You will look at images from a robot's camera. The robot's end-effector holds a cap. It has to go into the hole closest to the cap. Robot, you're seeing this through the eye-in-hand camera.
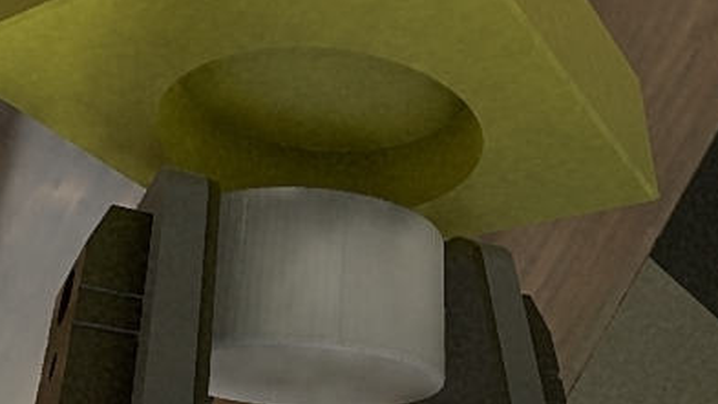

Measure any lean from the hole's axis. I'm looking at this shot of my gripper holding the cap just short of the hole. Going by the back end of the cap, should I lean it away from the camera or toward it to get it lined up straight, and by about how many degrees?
Toward the camera, 4°
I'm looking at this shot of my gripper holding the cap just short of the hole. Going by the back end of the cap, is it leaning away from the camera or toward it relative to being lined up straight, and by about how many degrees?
Away from the camera, 4°
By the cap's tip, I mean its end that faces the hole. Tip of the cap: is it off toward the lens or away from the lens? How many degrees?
Toward the lens, 4°
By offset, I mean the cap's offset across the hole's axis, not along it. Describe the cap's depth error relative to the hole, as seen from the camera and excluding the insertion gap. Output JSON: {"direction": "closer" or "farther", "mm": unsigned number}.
{"direction": "farther", "mm": 13.1}
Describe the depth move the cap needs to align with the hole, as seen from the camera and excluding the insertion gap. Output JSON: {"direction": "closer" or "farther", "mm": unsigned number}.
{"direction": "closer", "mm": 13.1}
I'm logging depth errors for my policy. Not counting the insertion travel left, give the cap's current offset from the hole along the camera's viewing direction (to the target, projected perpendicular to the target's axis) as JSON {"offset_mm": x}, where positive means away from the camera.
{"offset_mm": 13.1}
